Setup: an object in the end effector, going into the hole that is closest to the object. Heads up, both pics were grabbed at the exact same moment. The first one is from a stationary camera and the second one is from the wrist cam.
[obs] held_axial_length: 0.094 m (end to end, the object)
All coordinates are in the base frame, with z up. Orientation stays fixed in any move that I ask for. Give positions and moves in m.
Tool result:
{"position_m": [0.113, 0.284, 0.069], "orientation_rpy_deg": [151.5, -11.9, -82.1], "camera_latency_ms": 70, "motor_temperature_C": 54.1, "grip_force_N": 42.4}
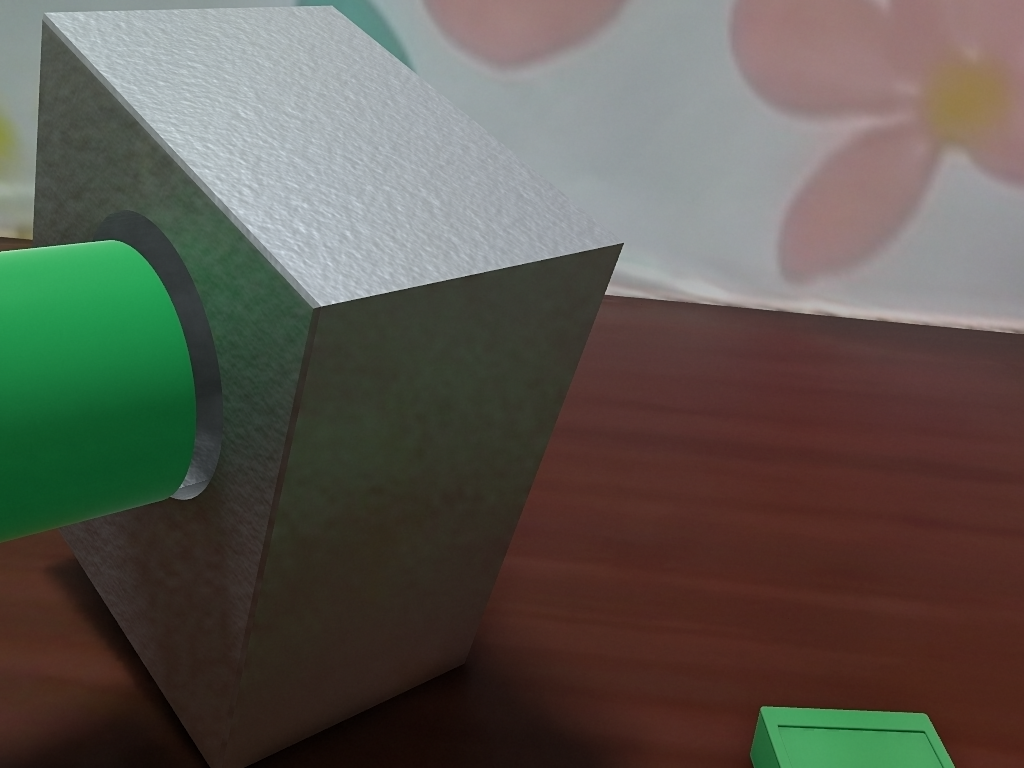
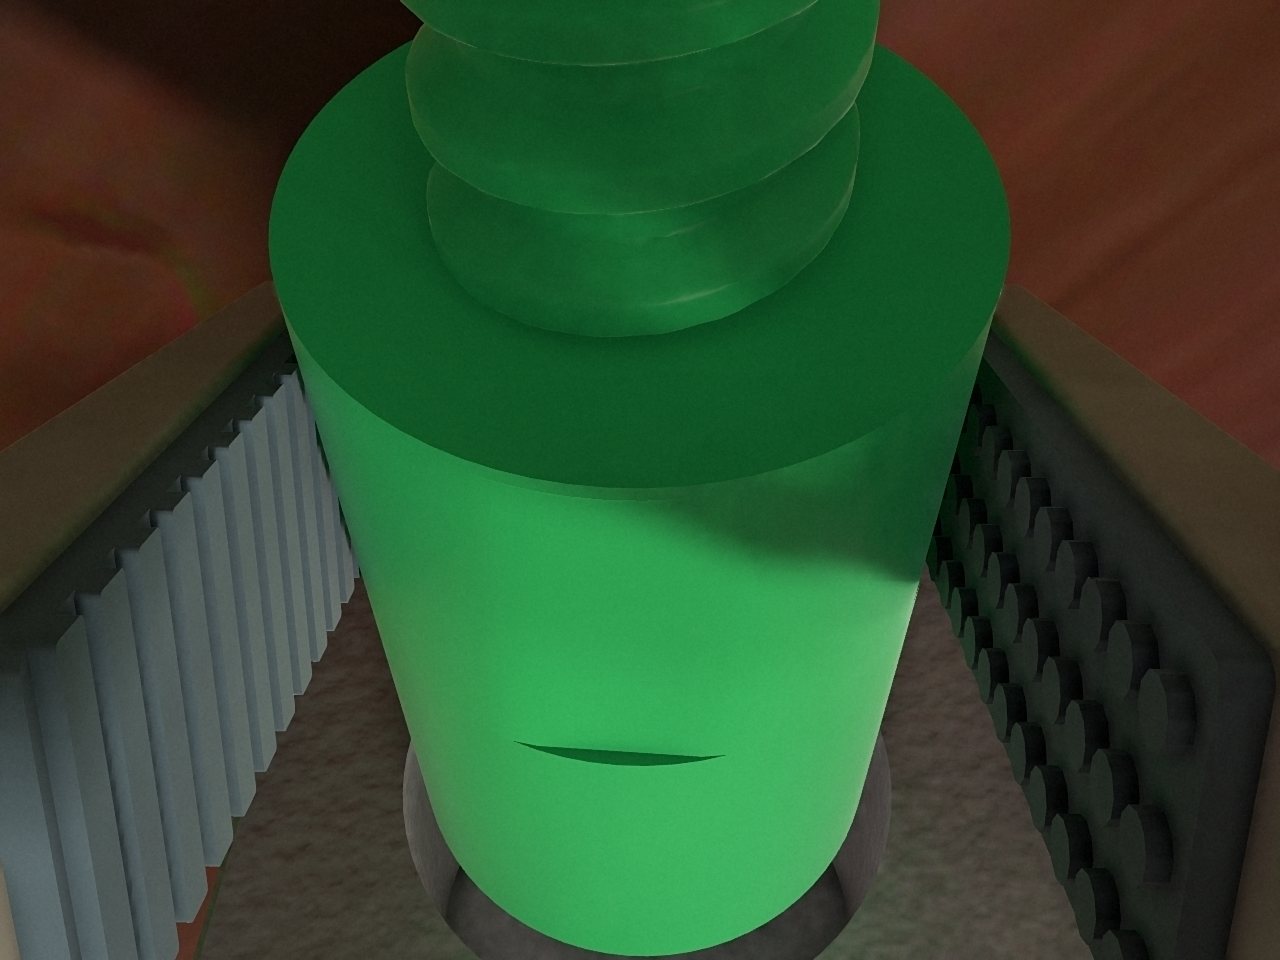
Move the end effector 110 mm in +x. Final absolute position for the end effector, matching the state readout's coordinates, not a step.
[0.223, 0.284, 0.069]
